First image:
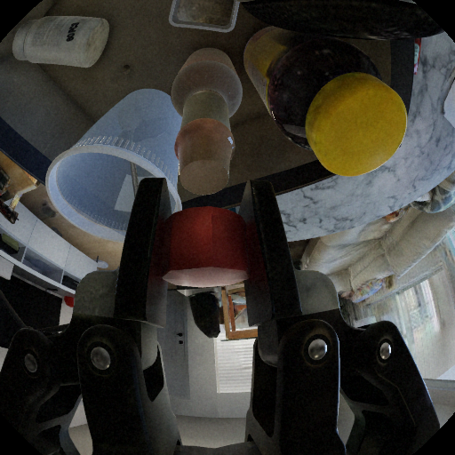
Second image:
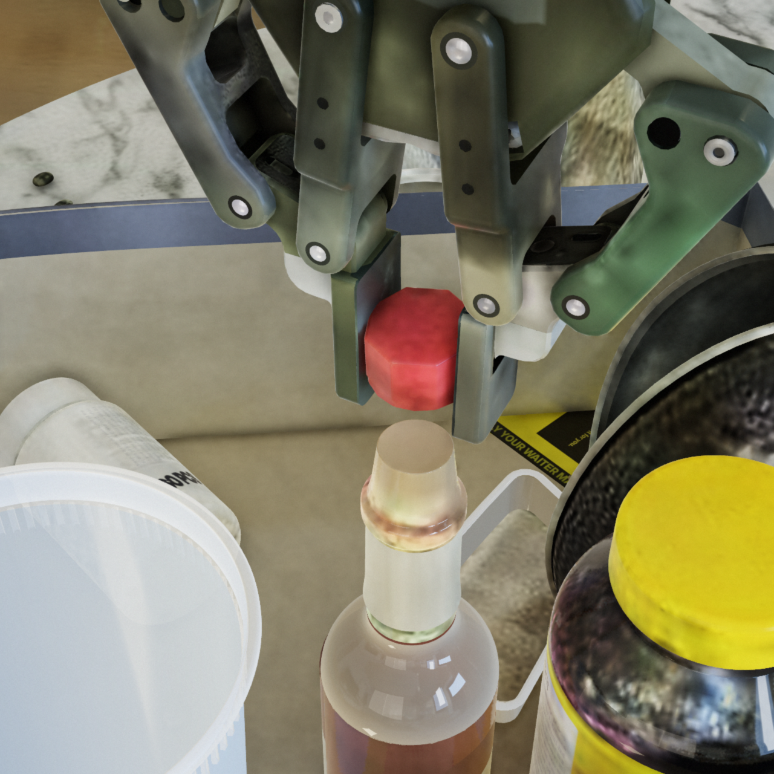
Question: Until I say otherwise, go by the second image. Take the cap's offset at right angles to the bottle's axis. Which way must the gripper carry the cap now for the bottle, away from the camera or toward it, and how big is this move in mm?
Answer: Toward the camera, 2 mm.
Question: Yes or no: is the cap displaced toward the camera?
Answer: No
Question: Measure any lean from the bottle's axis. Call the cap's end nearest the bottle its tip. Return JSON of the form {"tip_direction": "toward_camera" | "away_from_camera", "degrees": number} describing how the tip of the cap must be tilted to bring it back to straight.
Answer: {"tip_direction": "toward_camera", "degrees": 5}
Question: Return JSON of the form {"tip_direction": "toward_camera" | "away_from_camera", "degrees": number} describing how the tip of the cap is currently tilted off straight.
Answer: {"tip_direction": "away_from_camera", "degrees": 5}
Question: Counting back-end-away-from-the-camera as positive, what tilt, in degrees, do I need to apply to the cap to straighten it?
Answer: 5 degrees
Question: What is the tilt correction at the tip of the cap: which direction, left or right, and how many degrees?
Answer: Left, 2°
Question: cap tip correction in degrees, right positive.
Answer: -2
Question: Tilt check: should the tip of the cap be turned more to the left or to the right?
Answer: left
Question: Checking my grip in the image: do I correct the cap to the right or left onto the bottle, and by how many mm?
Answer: Left, 1 mm
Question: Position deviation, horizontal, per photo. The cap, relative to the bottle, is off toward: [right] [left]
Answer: Right
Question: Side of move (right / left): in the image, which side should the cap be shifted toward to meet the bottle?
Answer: Left
